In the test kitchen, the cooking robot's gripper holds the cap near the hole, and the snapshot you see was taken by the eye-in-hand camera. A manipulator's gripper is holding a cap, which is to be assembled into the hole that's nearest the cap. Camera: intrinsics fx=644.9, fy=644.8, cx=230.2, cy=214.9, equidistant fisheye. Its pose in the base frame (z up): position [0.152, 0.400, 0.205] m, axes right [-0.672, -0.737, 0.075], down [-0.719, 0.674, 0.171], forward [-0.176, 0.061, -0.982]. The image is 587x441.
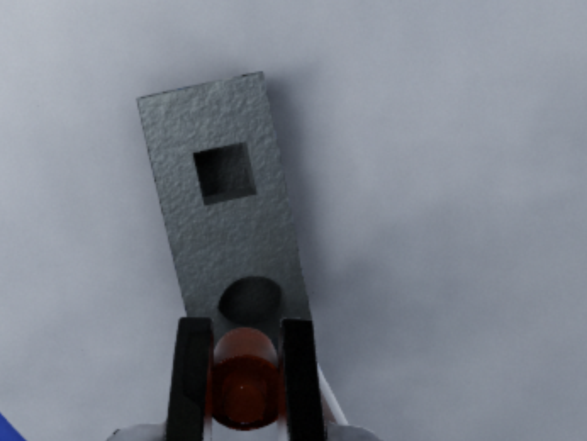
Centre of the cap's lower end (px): [244, 355]
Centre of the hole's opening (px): [254, 311]
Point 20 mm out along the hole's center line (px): [263, 335]
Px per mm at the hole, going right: 3.5
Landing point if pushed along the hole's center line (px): [235, 319]
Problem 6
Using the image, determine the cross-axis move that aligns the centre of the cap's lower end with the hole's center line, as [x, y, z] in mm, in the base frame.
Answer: [-1.8, -5.6, 0.0]
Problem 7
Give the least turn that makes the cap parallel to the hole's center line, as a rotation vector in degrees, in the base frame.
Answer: [4, -4, 0]
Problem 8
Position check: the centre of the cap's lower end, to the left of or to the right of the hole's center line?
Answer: Left
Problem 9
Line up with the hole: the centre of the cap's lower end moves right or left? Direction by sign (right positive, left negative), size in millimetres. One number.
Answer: +6
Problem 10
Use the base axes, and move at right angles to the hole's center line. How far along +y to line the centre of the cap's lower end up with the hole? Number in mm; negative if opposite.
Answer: -6
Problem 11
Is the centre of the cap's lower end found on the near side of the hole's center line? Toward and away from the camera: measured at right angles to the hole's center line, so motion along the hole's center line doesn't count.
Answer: No
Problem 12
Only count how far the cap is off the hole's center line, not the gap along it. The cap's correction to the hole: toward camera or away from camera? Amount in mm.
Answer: Toward camera, 1 mm.
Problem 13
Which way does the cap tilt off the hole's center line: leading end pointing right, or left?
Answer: Right
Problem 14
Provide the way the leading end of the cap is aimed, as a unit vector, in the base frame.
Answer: [-0.07, -0.07, -1.00]
